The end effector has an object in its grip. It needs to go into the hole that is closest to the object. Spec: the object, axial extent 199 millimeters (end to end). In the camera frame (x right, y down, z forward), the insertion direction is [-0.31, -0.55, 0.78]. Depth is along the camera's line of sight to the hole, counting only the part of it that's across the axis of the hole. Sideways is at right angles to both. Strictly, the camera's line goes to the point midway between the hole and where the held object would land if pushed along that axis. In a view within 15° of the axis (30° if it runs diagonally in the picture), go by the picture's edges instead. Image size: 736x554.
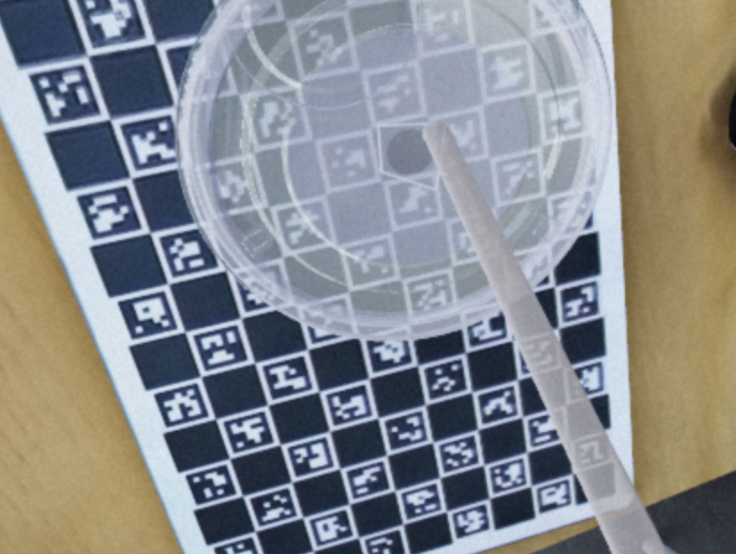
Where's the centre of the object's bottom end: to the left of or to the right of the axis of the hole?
Right
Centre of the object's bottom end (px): x=436, y=133
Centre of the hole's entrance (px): x=417, y=153
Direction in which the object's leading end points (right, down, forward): [-0.26, -0.56, 0.78]
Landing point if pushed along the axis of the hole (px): x=421, y=110
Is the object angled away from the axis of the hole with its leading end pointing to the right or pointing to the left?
Right
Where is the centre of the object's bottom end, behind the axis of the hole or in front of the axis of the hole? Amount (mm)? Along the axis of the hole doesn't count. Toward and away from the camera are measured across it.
In front, 8.3 mm
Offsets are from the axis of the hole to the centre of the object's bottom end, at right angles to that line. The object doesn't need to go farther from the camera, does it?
Yes, it does.
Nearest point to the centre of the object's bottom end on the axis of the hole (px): x=431, y=178
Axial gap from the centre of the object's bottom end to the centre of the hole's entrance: 14.6 mm
